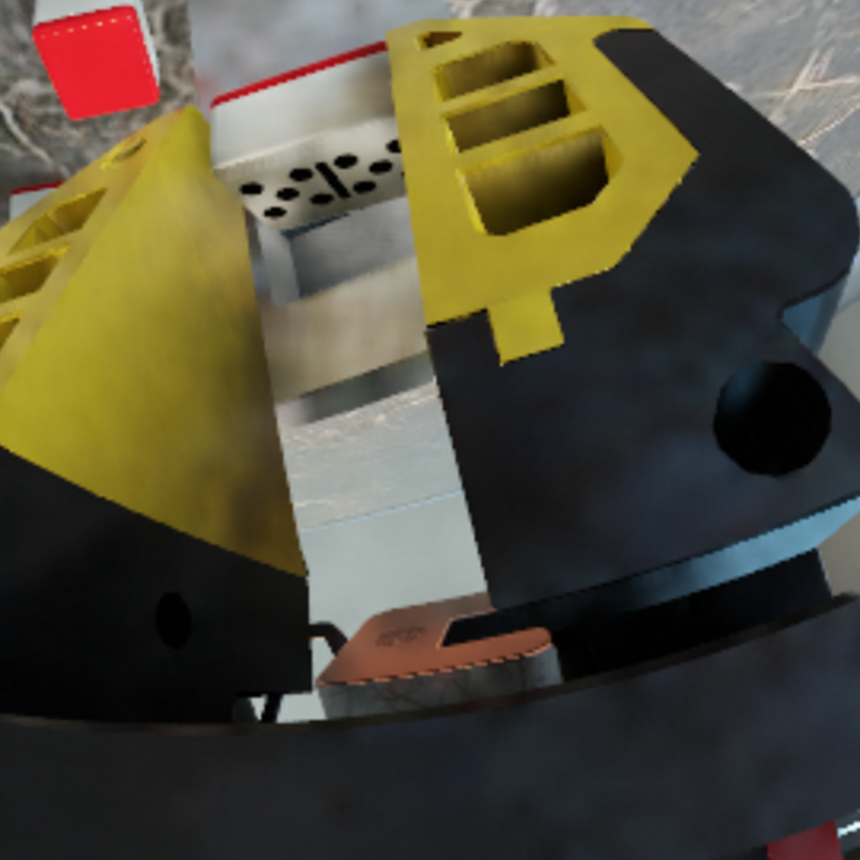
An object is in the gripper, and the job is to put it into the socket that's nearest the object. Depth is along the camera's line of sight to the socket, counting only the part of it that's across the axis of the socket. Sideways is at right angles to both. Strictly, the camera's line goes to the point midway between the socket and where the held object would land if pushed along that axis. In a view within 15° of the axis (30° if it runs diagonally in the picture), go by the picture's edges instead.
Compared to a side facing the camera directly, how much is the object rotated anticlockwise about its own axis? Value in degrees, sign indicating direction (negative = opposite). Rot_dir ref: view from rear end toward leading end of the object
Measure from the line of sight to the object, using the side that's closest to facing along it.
-23.4
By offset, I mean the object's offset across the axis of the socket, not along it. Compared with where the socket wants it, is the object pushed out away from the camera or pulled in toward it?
Pushed out
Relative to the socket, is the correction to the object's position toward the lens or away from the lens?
Toward the lens
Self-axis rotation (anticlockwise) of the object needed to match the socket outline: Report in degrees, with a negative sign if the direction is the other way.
6.5
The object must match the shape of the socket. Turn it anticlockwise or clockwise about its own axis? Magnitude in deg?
anticlockwise, 6.5°
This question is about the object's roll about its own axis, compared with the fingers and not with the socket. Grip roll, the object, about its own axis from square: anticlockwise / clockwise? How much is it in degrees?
clockwise, 2.4°
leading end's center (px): (353, 176)
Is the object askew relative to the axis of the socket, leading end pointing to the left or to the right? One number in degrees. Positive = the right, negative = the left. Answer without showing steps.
-1.8
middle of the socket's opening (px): (359, 220)
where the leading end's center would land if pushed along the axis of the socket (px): (354, 178)
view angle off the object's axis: 34.4°
